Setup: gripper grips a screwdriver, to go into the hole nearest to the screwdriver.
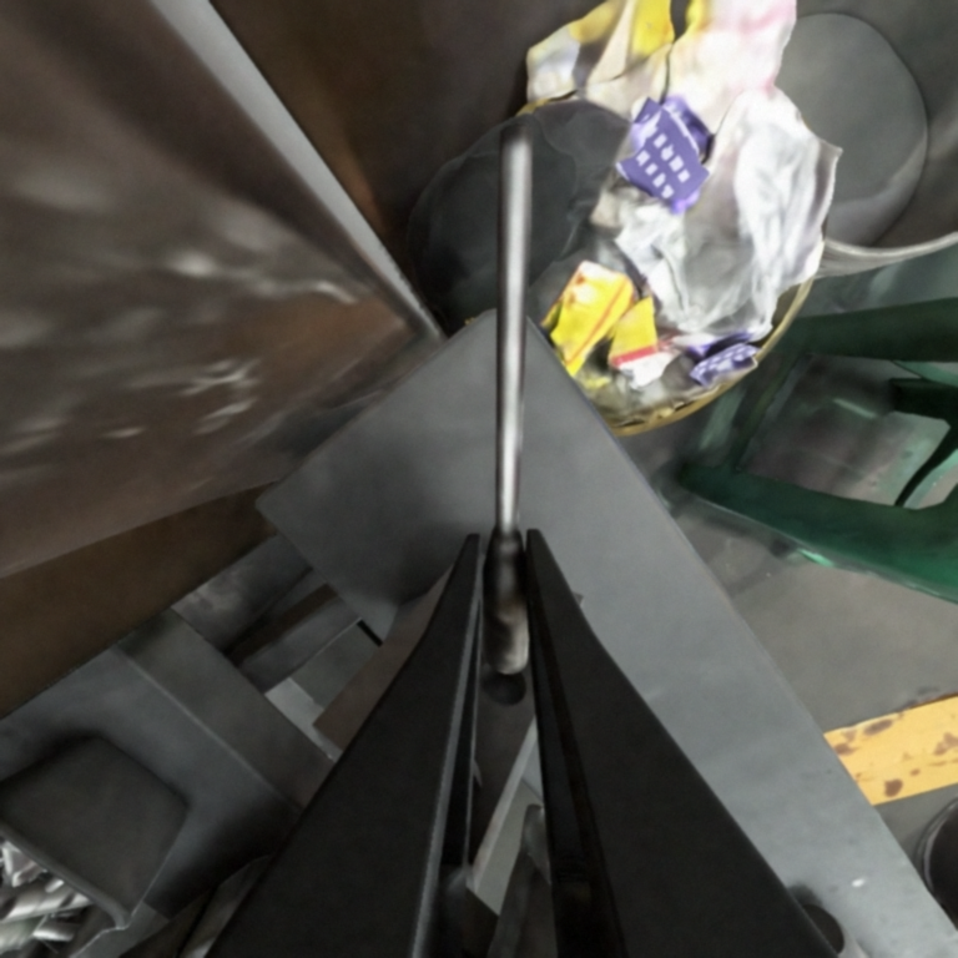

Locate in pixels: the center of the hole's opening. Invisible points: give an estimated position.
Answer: (502, 681)
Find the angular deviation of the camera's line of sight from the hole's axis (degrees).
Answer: 28°
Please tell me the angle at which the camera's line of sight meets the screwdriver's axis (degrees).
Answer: 36°
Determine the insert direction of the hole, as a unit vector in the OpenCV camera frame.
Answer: [0.02, 0.85, 0.53]
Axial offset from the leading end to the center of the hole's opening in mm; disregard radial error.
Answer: 6.6 mm
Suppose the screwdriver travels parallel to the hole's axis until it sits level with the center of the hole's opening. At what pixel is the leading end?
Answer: (503, 666)
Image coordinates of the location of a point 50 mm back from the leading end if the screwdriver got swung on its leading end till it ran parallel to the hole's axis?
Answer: (507, 534)
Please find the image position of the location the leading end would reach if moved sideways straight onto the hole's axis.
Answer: (502, 669)
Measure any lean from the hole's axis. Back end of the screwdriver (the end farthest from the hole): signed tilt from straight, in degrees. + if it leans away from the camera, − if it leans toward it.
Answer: 5°
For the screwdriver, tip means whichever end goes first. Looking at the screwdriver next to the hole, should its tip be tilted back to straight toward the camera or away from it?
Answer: Its tip should be tilted back away from the camera.
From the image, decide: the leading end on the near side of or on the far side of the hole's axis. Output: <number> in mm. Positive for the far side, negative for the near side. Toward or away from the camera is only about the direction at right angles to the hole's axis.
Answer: 4.9
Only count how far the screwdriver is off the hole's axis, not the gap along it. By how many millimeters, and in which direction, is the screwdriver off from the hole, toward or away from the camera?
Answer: 4.9 mm away from the camera
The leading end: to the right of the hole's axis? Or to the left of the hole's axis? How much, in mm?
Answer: Right, 0.2 mm
